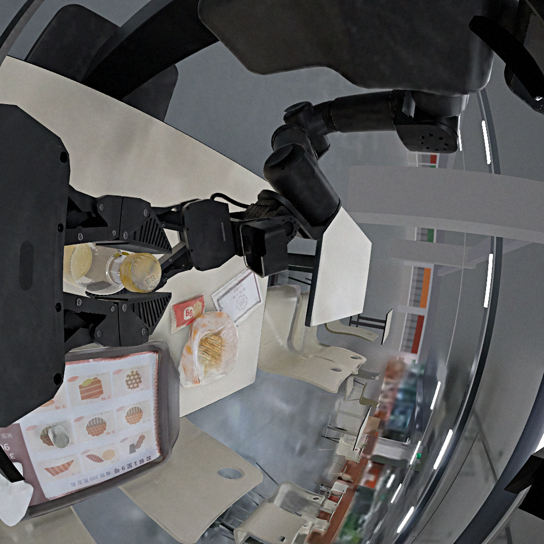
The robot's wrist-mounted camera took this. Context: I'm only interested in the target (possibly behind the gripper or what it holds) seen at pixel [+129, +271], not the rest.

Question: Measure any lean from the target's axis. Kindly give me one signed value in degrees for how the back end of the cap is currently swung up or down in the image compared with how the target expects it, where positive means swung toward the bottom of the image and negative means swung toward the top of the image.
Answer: -5°
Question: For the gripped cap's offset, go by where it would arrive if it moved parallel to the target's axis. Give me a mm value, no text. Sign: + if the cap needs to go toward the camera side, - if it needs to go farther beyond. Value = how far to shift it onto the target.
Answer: -2
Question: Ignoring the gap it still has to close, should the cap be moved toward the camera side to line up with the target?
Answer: No
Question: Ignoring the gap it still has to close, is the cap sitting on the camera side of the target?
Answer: Yes
